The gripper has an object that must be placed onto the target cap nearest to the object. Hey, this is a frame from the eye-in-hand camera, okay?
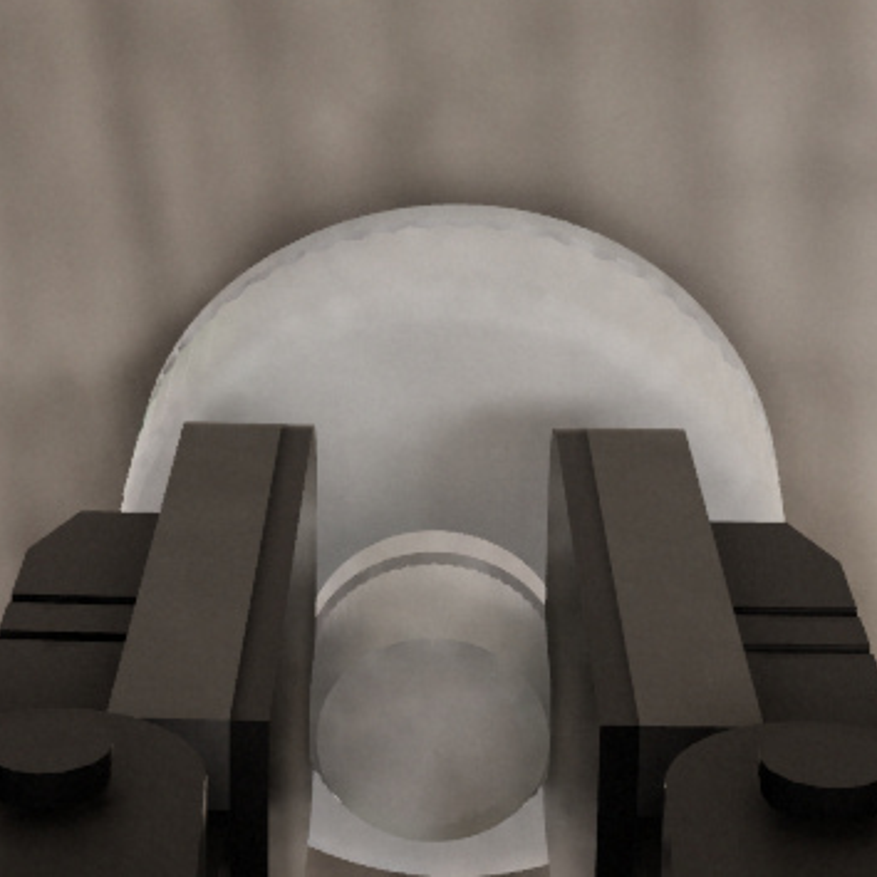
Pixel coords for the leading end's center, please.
[434, 646]

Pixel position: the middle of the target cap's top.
[448, 600]

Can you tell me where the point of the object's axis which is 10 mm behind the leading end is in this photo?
[431, 739]

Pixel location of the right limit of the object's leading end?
[564, 653]

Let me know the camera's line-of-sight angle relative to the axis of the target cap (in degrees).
29°

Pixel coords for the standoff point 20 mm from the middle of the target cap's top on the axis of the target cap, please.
[438, 794]

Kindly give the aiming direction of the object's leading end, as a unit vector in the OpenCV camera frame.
[0.04, -0.30, 0.95]

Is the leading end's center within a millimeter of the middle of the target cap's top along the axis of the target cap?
No

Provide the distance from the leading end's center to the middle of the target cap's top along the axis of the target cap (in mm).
5.5 mm

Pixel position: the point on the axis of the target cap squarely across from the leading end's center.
[445, 649]

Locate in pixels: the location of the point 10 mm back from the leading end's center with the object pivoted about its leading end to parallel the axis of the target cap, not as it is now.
[428, 743]

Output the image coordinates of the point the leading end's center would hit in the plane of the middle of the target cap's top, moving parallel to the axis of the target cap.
[437, 597]

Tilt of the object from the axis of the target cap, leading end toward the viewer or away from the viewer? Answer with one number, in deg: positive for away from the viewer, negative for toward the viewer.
+2

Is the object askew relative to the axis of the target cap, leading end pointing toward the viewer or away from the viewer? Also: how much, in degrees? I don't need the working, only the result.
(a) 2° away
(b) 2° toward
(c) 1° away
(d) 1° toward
a

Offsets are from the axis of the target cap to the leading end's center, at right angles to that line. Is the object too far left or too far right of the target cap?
left
